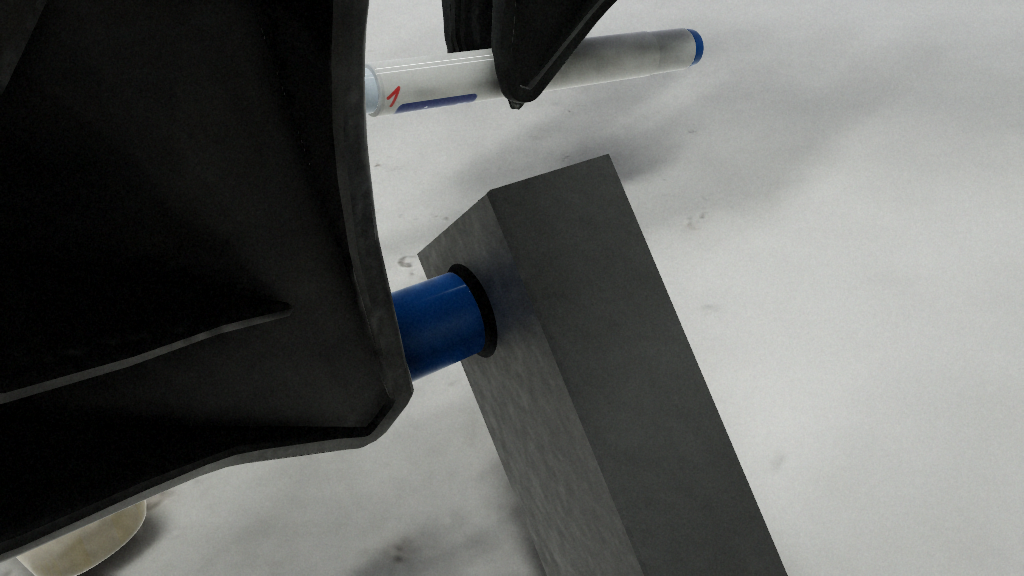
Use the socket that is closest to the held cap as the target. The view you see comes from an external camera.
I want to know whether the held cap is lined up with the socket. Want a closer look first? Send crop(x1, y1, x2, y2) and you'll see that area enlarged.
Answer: crop(370, 230, 550, 410)
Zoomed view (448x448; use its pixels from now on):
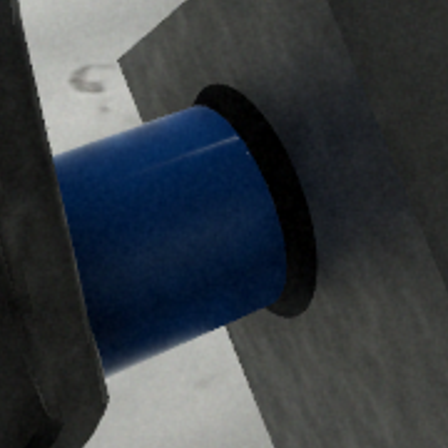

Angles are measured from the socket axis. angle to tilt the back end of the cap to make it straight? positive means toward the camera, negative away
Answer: +4°

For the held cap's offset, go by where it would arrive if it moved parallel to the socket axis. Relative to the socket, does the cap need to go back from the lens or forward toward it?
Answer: Back from the lens, 3 mm.

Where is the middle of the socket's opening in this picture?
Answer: (250, 201)

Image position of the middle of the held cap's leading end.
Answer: (236, 203)

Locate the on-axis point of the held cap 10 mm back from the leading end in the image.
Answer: (99, 256)

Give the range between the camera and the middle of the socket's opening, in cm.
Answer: 14.6 cm

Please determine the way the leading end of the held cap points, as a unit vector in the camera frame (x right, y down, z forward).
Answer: [0.86, -0.33, 0.39]

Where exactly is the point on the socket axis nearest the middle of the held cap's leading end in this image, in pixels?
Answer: (219, 213)

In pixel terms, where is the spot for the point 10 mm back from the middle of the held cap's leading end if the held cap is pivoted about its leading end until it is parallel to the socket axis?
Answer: (102, 254)

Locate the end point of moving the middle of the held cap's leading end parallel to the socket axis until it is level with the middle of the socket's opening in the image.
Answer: (268, 192)
